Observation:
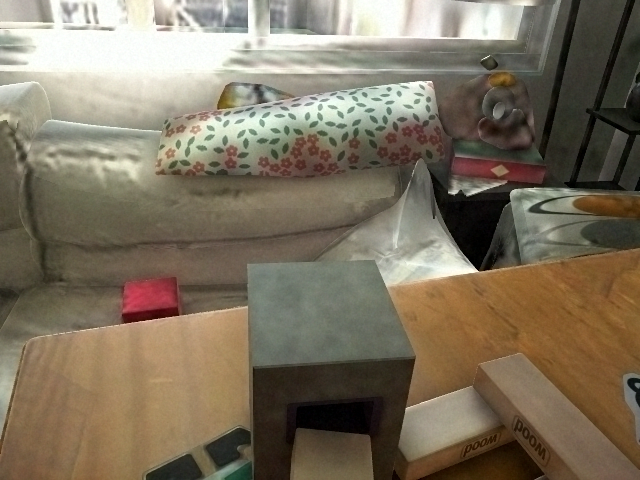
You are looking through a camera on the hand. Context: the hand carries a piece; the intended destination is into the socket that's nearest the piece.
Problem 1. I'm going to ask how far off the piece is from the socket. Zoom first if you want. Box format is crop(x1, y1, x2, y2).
crop(240, 290, 430, 480)
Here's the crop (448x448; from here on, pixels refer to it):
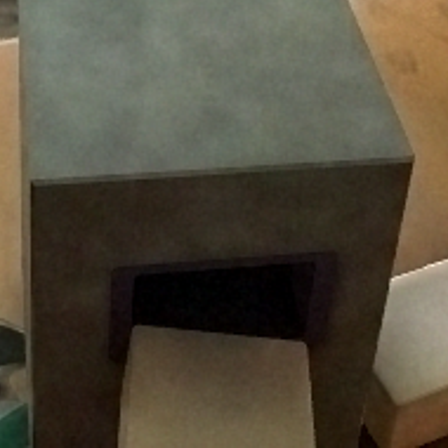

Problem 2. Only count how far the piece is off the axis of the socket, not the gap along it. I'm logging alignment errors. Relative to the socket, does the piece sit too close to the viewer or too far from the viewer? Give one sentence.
It sits too far from the viewer.

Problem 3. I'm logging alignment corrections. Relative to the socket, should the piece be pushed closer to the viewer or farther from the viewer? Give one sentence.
It should be pushed closer to the viewer.

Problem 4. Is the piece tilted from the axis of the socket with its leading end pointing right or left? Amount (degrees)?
9.0 deg right

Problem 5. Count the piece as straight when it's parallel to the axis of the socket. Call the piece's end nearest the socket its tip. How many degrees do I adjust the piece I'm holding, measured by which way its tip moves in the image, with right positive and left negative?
-9.0°

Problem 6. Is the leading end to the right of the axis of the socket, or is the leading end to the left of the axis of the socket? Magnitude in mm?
2.9 mm left

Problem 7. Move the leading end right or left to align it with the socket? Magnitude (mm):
2.9 mm right

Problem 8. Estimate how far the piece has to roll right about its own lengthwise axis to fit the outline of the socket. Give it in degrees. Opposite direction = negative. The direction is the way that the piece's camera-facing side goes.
-4.5

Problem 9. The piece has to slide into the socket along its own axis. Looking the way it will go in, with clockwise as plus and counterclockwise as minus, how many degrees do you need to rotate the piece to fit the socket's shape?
-4.5°
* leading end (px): [213, 364]
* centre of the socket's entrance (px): [222, 307]
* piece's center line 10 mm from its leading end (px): [213, 426]
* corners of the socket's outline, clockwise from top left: [134, 275], [316, 261], [304, 337], [130, 351]
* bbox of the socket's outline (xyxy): [130, 261, 316, 351]
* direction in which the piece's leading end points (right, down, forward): [0.01, -0.52, 0.85]
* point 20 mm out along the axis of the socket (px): [248, 430]
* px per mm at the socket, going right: 7.0

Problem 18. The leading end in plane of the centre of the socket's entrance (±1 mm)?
no
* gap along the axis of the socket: 5.1 mm
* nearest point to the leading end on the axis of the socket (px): [228, 336]
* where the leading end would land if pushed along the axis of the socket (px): [207, 334]
